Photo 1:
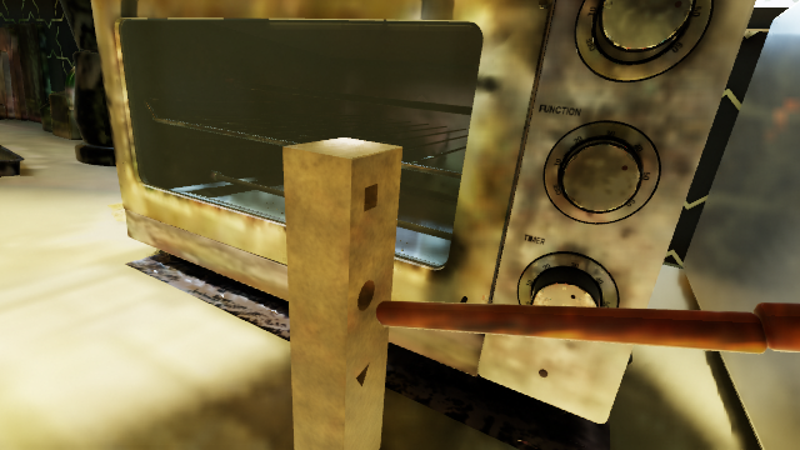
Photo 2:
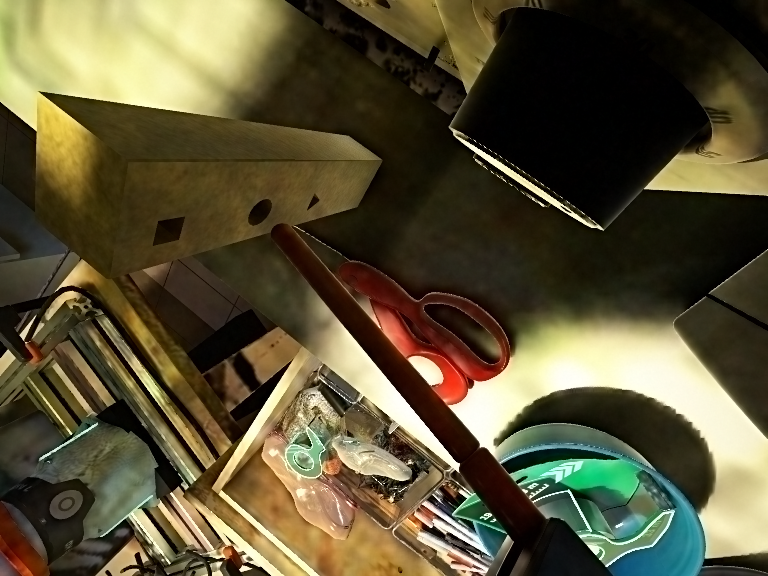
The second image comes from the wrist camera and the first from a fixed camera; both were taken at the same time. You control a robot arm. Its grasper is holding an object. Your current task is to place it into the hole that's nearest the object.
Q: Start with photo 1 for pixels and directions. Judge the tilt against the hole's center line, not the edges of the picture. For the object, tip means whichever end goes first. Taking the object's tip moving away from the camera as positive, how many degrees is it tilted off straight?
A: 12°
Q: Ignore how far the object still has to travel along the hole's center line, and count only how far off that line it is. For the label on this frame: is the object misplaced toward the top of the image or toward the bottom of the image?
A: Bottom
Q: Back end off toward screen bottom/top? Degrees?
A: Toward screen top, 14°
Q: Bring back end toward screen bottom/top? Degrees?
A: Toward screen bottom, 14°
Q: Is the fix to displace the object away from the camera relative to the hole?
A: Yes
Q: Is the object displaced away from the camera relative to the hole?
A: No
